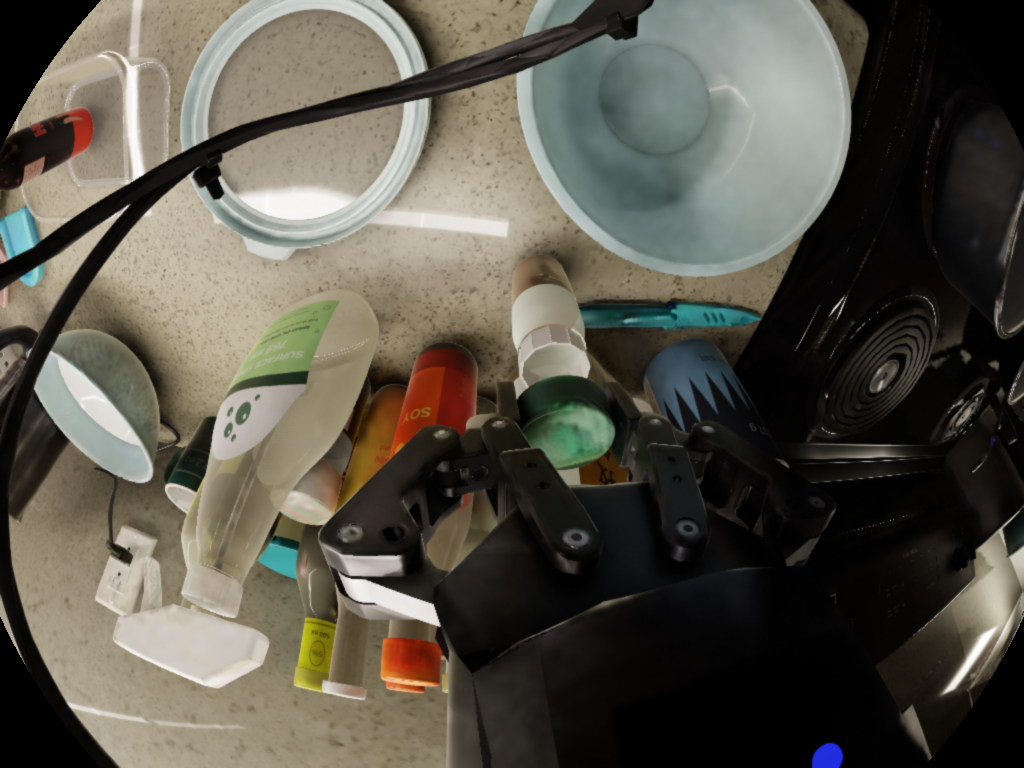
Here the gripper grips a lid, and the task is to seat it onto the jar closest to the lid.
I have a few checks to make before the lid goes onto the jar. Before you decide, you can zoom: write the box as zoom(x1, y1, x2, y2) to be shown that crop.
zoom(430, 280, 660, 510)
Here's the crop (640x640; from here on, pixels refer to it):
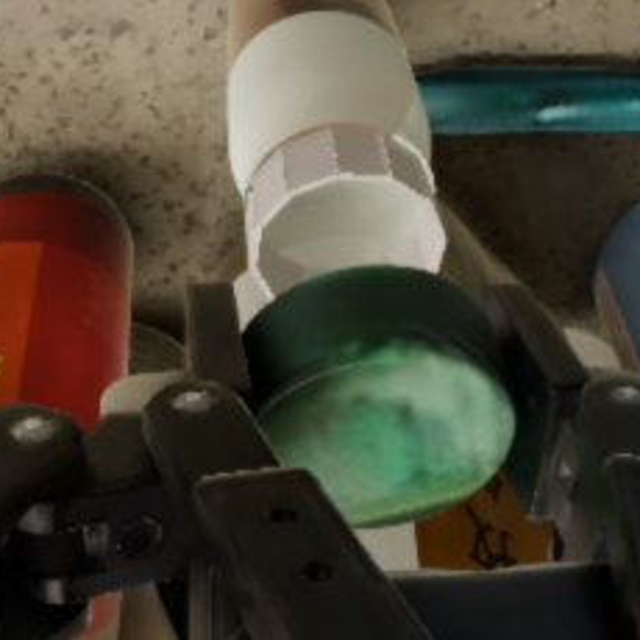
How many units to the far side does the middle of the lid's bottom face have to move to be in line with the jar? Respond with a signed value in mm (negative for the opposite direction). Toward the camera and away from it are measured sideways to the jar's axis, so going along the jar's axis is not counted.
6.9
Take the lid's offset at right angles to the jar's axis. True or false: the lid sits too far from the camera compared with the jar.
False
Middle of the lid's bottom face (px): (363, 364)
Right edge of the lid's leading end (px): (496, 340)
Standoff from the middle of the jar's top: 34.2 mm
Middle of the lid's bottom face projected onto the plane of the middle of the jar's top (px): (340, 224)
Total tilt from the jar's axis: 1.1°
